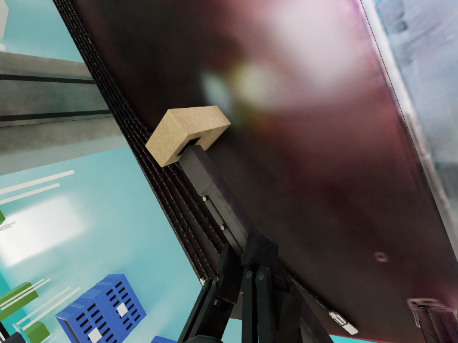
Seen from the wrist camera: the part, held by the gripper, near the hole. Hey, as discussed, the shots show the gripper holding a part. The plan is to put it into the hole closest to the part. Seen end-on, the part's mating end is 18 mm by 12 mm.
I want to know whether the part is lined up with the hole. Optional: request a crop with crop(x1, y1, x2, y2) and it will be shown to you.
crop(130, 120, 240, 230)
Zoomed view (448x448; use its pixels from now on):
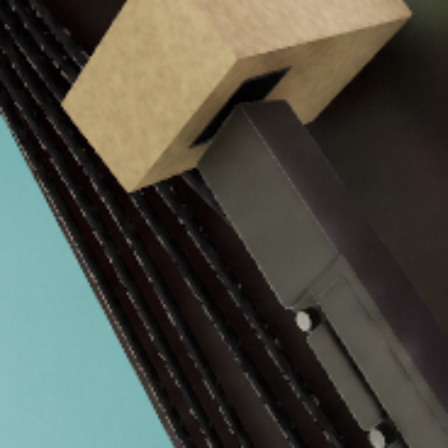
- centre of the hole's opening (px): (239, 108)
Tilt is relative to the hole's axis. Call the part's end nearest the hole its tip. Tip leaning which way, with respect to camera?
Away from the camera.
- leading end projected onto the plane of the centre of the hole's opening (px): (228, 116)
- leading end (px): (239, 130)
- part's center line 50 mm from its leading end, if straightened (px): (408, 347)
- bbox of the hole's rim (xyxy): [191, 70, 288, 146]
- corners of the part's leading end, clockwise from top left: (236, 99), (286, 95), (241, 156), (191, 164)
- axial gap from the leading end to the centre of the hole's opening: 0.003 m
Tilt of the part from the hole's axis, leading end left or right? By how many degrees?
right, 4°
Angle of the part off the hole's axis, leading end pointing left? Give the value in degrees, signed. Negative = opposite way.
-4
